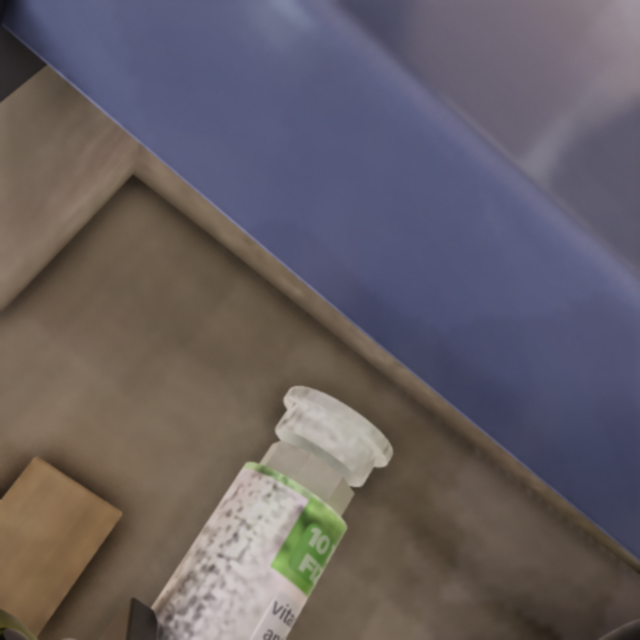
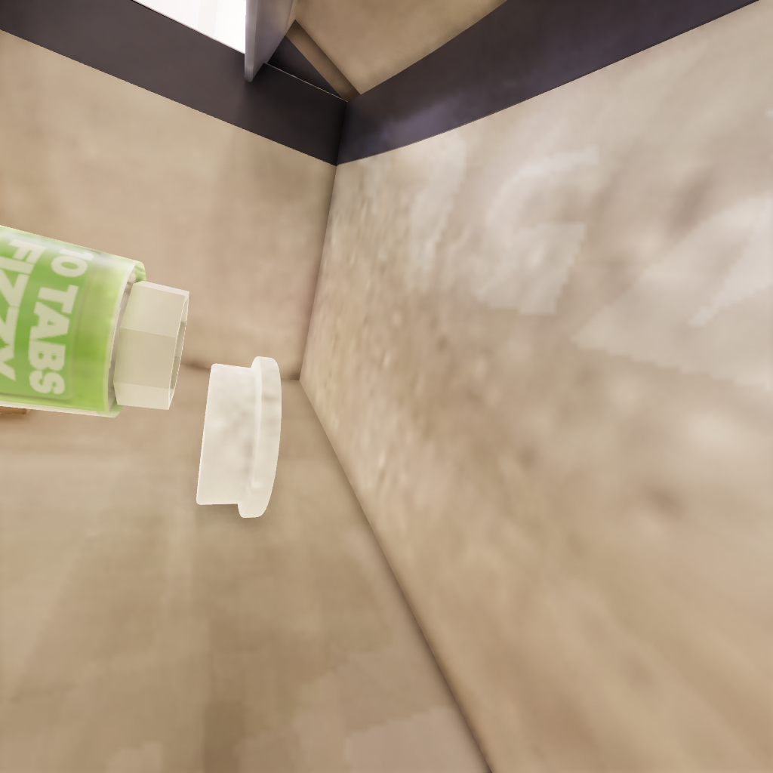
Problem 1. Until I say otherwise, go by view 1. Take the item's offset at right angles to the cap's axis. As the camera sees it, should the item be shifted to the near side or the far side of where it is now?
the far side

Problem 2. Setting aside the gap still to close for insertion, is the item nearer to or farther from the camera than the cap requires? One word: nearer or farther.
nearer

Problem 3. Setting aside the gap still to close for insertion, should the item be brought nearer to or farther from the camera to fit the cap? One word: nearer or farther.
farther

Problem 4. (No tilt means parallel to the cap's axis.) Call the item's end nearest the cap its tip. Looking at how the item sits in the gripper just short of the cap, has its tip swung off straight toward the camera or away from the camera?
Its tip has swung 3.1° away from the camera.

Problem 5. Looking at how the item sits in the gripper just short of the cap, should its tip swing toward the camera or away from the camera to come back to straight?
Its tip should swing 3.1° toward the camera.
